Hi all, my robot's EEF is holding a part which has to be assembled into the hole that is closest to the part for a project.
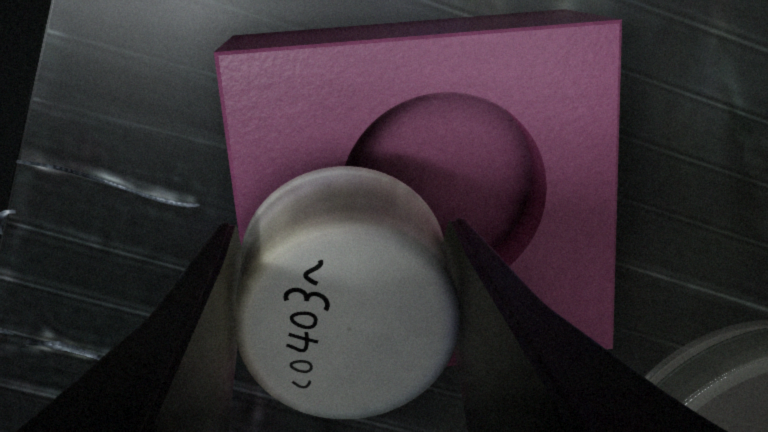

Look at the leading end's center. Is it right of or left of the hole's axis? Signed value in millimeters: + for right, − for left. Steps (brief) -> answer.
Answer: Leading end at [344, 262], hole at [444, 196]
Gap along the axis ≈ 6.8 mm
Pushed straight in, it lands at [342, 249]
Its miss has a component of 112.3 px left
Scale that way ≈ 4.85 px/mm
Offset = 112.3 / 4.85 = 23.2 mm
=> -23.2
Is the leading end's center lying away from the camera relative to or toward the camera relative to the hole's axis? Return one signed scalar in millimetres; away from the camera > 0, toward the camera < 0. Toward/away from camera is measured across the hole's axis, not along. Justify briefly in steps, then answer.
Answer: Leading end at [344, 262], hole at [444, 196]
Gap along the axis ≈ 6.8 mm
Pushed straight in, it lands at [342, 249]
Its miss has a component of 22.0 px away from the camera
Scale that way ≈ 4.57 px/mm
Offset = 22.0 / 4.57 = 4.8 mm
=> 4.8
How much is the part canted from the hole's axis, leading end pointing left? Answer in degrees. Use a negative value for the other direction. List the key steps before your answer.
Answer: Leading end at [344, 262]
20 mm back along its center line: [347, 312]
If it were straight, that would be at [348, 304]
The difference has a component of 2.9 px left
At about 5.73 px/mm, that's 2.9 / 5.73 = 0.5 mm
Its tail end leans asin(0.5 / 20) = 1° that way, so its leading end points right
=> -1
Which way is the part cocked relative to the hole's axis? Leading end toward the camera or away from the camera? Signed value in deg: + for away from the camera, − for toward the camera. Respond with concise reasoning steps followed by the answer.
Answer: If it were straight, the part would be seen about 22° from end-on
It's seen about 26° from end-on
Its tail end leans 26 - 22 = 4° away from the camera, so its leading end points toward the camera
=> -4
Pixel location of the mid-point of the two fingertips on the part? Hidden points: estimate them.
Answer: [337, 233]
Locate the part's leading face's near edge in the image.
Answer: [312, 169]
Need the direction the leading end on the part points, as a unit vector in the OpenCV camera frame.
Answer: [-0.08, -0.39, 0.92]
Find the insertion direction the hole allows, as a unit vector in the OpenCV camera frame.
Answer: [-0.08, -0.31, 0.95]
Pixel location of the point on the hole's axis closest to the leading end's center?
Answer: [449, 206]
